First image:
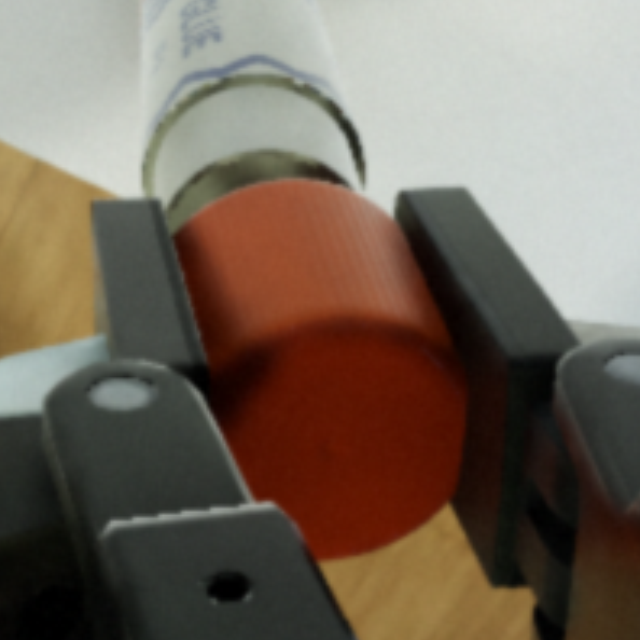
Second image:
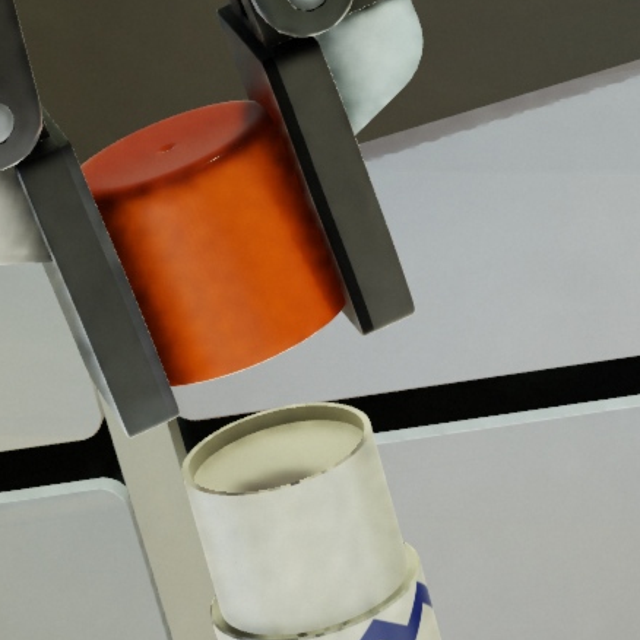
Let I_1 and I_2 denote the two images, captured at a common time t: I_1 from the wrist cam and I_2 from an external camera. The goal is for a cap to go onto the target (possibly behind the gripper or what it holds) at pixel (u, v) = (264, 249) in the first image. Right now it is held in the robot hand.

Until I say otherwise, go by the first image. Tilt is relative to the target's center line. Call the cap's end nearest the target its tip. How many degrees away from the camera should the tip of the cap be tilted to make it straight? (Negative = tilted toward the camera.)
6°

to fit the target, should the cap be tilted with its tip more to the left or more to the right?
right

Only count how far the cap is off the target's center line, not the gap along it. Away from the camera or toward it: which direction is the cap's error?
Toward the camera.

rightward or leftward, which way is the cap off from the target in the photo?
rightward

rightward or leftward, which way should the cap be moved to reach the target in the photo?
leftward

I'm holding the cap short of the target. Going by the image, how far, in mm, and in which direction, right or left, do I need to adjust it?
0.9 mm, left
